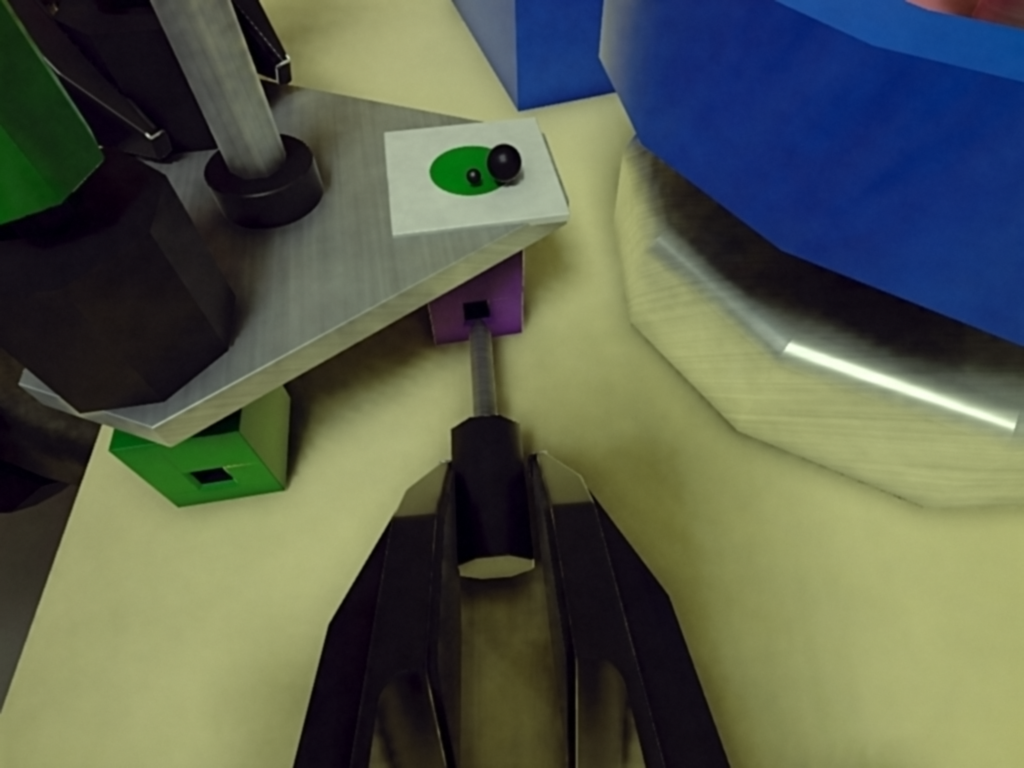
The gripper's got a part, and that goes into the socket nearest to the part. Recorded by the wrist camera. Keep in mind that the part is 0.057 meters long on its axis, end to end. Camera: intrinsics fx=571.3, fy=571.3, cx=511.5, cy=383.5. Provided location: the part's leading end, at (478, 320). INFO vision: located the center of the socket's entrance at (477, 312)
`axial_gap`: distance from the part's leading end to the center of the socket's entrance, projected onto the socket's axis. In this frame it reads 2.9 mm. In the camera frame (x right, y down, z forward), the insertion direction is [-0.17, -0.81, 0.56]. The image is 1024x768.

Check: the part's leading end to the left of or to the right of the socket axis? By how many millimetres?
0 mm

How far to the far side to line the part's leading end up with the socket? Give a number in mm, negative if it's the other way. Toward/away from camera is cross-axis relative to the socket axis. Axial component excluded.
0

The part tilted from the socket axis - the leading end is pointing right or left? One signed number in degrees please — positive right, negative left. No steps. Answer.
+5

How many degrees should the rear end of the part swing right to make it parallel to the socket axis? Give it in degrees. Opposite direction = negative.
+5

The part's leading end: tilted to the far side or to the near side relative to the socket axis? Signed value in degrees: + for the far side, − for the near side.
-2

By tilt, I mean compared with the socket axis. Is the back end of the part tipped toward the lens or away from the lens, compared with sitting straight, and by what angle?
Away from the lens, 2°

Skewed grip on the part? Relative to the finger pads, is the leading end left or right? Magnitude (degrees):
0°

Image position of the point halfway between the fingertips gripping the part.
(490, 483)

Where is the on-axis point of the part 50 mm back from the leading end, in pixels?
(492, 530)

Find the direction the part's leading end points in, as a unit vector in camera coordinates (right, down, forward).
[-0.08, -0.84, 0.54]

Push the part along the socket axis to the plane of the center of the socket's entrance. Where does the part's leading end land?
(477, 311)

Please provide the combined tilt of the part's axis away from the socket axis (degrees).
5°
